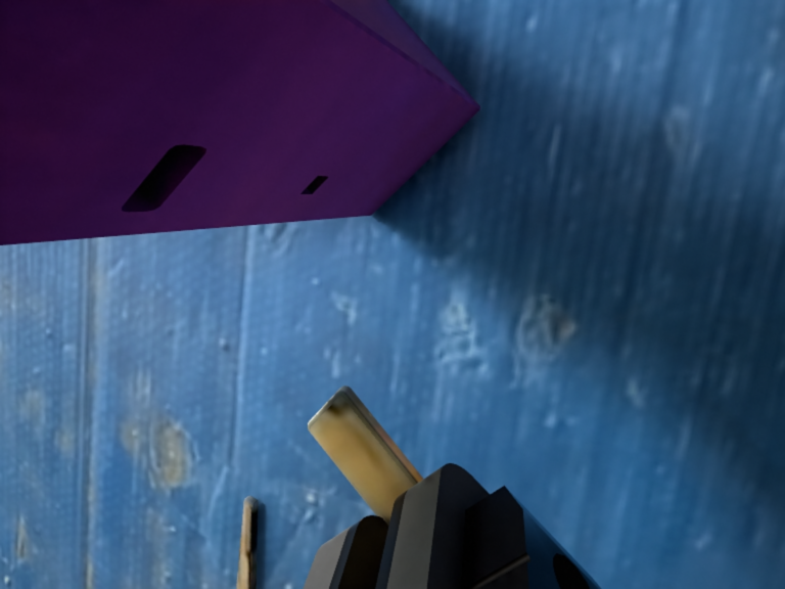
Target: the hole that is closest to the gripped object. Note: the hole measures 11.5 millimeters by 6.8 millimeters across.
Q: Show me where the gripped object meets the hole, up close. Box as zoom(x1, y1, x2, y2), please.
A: zoom(0, 80, 480, 560)
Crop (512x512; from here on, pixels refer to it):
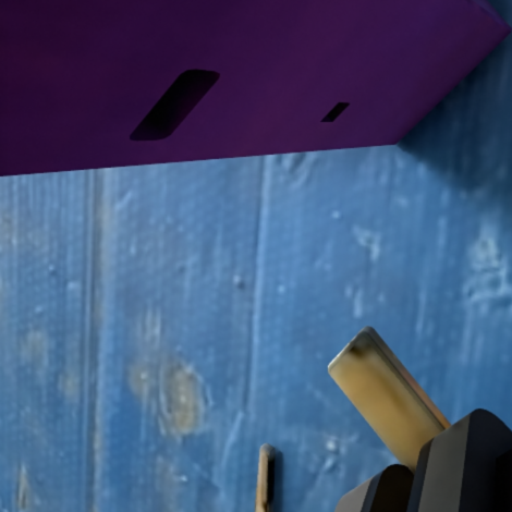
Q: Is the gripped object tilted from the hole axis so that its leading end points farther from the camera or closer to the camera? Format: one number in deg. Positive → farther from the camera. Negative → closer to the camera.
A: -5
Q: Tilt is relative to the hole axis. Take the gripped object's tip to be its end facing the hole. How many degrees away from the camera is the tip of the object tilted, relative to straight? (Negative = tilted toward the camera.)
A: -5°
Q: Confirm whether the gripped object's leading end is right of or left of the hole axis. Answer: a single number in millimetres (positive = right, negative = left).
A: -2
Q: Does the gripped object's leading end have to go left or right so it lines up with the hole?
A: right
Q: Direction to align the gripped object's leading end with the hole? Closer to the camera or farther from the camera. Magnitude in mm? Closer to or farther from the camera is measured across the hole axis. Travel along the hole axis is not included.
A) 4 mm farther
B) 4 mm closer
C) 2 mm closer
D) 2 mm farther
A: C
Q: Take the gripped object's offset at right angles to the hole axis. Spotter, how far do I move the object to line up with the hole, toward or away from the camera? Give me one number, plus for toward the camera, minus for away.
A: +2 mm
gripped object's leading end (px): (344, 342)
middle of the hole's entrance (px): (175, 106)
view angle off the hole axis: 64 degrees
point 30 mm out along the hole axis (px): (341, 313)
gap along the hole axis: 33 mm
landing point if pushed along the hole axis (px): (168, 121)
